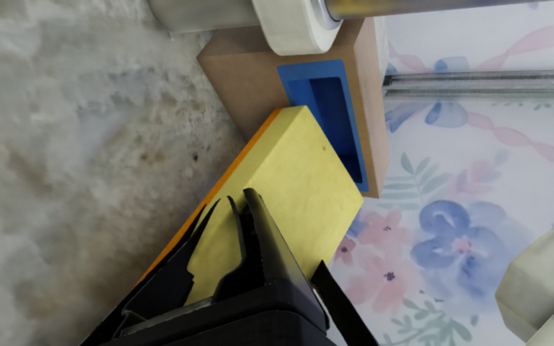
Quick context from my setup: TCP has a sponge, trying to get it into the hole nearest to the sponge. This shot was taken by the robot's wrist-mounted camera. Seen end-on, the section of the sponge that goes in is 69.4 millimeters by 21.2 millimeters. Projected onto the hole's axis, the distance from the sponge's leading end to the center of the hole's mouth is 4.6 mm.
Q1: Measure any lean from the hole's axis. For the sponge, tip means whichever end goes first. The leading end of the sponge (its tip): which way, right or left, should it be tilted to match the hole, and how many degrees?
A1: Left, 11°
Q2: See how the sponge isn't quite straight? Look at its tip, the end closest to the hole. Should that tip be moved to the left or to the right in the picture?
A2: Left
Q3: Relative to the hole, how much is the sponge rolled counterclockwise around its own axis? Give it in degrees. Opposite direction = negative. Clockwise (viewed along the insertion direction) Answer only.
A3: 14
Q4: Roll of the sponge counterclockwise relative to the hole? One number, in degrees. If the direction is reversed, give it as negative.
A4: 14
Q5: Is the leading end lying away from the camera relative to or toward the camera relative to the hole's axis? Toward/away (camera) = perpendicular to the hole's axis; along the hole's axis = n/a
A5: away
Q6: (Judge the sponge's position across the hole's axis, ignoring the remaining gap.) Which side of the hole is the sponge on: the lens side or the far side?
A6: the far side
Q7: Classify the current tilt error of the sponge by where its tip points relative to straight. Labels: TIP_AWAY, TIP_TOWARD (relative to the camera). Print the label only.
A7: TIP_TOWARD
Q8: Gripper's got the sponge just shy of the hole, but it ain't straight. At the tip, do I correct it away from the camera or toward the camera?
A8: Away
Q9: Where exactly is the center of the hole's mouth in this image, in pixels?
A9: x=329, y=137
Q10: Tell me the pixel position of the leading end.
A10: x=323, y=155
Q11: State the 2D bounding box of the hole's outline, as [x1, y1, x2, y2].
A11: [286, 77, 363, 183]
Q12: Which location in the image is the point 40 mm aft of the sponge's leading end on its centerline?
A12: x=281, y=220
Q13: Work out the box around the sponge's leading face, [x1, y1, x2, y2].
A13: [275, 104, 366, 199]
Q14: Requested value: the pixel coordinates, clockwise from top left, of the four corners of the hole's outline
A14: x=286, y=78, x=340, y=77, x=363, y=183, x=322, y=178
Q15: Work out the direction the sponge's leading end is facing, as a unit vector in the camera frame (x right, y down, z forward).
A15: [0.54, -0.76, 0.36]
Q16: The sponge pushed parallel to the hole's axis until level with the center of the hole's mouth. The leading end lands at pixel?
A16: x=326, y=149
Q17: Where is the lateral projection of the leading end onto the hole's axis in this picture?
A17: x=327, y=144
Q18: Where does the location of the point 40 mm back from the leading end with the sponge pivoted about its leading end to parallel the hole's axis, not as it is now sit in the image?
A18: x=297, y=224
